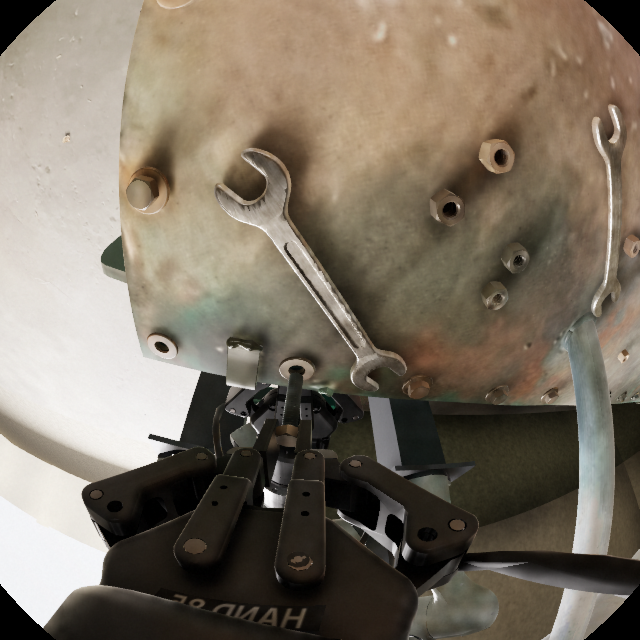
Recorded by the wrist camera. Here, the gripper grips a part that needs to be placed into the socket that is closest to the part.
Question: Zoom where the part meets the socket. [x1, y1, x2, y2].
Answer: [250, 350, 350, 450]
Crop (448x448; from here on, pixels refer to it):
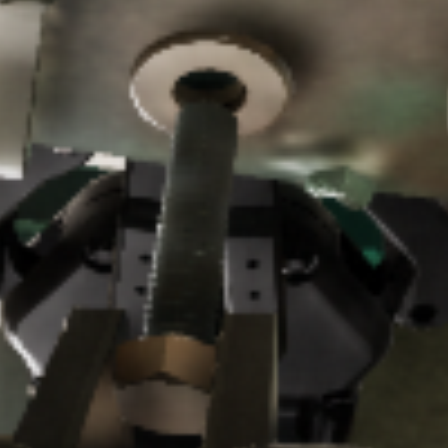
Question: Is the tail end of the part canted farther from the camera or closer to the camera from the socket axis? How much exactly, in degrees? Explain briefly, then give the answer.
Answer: If it were straight, the part would be seen about 50° from end-on
It's seen about 50° from end-on
Its tail end leans 50 - 50 = 0°
So: 0 degrees
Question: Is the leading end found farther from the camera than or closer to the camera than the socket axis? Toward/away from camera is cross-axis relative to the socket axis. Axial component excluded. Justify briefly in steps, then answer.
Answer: Leading end at (207, 118), socket at (210, 93)
Gap along the axis ≈ 6.0 mm
Pushed straight in, it lands at (209, 86)
Its miss has a component of 6.9 px closer to the camera
Scale that way ≈ 4.47 px/mm
Offset = 6.9 / 4.47 = 1.5 mm
So: Closer
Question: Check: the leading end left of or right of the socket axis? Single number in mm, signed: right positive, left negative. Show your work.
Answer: Leading end at (207, 118), socket at (210, 93)
Gap along the axis ≈ 6.0 mm
Pushed straight in, it lands at (209, 86)
Its miss has a component of 0.7 px left
Scale that way ≈ 6.88 px/mm
Offset = 0.7 / 6.88 = 0.1 mm
So: -0.1
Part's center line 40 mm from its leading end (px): (175, 363)
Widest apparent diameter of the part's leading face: 64 px
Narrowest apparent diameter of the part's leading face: 40 px
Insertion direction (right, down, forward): [-0.01, -0.63, 0.78]
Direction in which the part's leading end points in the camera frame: [0.05, -0.62, 0.78]
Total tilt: 3 degrees
